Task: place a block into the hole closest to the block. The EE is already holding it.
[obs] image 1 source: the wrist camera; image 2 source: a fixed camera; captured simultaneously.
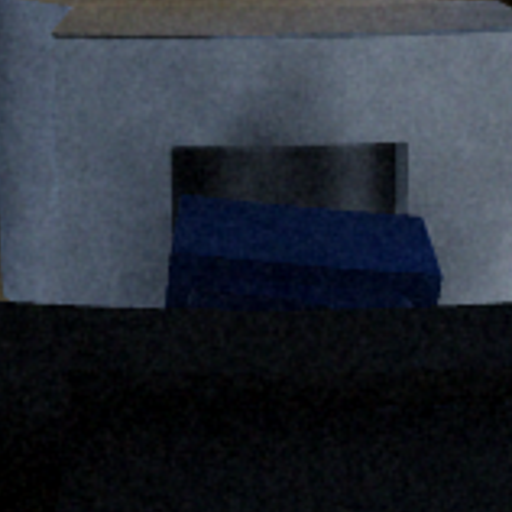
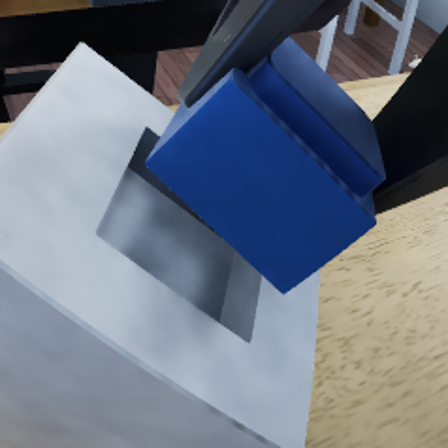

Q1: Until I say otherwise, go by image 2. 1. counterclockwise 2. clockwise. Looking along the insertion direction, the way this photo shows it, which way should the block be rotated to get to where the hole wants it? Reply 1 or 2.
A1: 1

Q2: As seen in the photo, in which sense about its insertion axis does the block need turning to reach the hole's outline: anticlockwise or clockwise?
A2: anticlockwise

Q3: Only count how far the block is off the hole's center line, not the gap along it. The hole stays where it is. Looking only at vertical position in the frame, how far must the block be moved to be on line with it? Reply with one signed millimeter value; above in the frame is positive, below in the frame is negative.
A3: -1.4 mm

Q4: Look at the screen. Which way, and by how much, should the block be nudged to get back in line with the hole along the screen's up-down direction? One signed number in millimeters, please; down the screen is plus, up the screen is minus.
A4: +1.4 mm

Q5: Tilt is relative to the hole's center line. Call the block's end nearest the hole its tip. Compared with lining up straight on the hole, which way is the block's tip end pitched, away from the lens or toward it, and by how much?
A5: Toward the lens, 6°

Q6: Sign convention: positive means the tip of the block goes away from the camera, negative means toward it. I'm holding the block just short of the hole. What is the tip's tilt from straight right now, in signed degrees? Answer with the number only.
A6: -6

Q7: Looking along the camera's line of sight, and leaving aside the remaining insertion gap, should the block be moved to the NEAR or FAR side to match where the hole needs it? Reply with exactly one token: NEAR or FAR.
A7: NEAR

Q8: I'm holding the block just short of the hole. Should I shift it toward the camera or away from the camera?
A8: I should shift it toward the camera.

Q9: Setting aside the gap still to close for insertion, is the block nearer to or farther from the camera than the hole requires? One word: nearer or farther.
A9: farther
